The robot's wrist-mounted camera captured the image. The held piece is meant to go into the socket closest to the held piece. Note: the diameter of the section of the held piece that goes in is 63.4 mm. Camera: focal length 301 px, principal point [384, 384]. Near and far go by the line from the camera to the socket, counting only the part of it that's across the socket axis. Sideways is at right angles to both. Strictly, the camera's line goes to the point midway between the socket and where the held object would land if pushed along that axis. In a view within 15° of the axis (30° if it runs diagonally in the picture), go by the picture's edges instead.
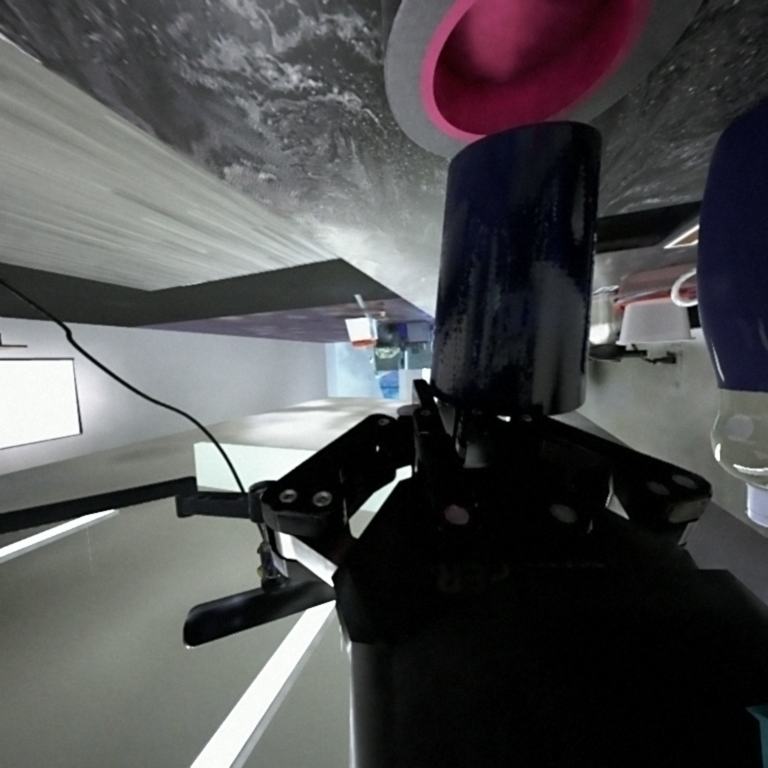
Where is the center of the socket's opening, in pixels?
[521, 69]
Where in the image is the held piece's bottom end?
[518, 155]
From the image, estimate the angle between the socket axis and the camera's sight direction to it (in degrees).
51°
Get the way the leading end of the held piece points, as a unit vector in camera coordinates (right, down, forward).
[-0.04, -0.96, -0.29]
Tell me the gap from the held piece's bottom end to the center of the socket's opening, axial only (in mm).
20.9 mm
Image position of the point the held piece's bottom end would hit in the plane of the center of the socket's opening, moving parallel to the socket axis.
[518, 104]
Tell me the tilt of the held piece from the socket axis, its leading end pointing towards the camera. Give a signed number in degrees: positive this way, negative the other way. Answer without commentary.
+12
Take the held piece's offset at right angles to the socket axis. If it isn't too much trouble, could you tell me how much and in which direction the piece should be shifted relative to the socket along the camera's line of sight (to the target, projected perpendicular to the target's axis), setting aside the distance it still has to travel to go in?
16.6 mm toward the camera
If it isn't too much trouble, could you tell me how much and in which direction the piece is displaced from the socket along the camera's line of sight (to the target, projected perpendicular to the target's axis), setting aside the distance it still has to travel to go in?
16.6 mm away from the camera
